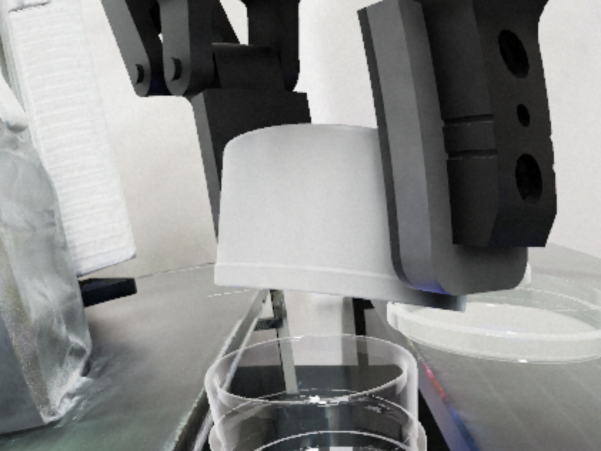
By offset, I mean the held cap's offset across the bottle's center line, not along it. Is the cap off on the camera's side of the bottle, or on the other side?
the other side

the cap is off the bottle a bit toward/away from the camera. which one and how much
away, 8.1 mm

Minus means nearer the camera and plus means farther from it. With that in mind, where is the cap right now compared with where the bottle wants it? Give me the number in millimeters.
+8.1 mm

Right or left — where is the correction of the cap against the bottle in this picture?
Left

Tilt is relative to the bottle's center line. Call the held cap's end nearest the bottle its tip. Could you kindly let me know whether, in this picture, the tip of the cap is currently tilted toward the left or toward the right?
The tip is tilted toward the left.

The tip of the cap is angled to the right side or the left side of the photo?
It is angled to the left side.

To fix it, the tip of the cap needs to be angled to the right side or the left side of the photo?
It needs to be angled to the right side.

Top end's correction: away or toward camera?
toward

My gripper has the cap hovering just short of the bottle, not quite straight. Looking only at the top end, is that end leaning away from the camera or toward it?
Away from the camera.

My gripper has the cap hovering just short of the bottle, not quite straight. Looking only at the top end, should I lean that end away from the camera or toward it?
Toward the camera.
